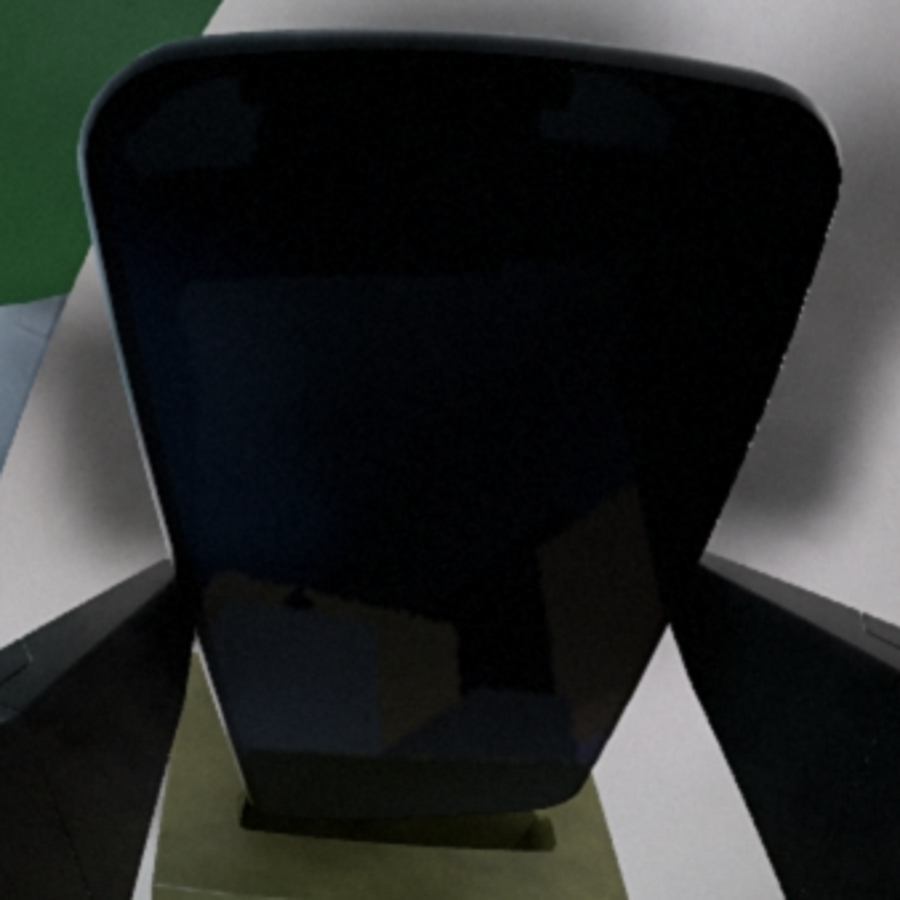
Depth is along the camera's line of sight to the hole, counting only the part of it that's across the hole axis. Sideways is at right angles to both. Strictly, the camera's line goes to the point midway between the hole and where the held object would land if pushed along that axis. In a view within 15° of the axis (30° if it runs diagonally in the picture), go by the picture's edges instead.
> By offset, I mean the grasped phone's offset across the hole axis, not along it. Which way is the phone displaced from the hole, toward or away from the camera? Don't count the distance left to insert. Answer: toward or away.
toward
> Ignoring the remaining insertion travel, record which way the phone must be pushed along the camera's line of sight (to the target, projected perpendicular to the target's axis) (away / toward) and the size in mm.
Away, 2 mm
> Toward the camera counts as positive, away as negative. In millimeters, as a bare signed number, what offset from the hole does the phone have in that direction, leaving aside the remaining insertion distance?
2
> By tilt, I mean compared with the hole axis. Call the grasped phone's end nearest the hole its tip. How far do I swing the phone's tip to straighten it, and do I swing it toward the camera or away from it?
16°, toward the camera
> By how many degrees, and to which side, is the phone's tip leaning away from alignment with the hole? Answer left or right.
8 degrees, right
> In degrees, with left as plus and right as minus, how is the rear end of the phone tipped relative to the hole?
+8°
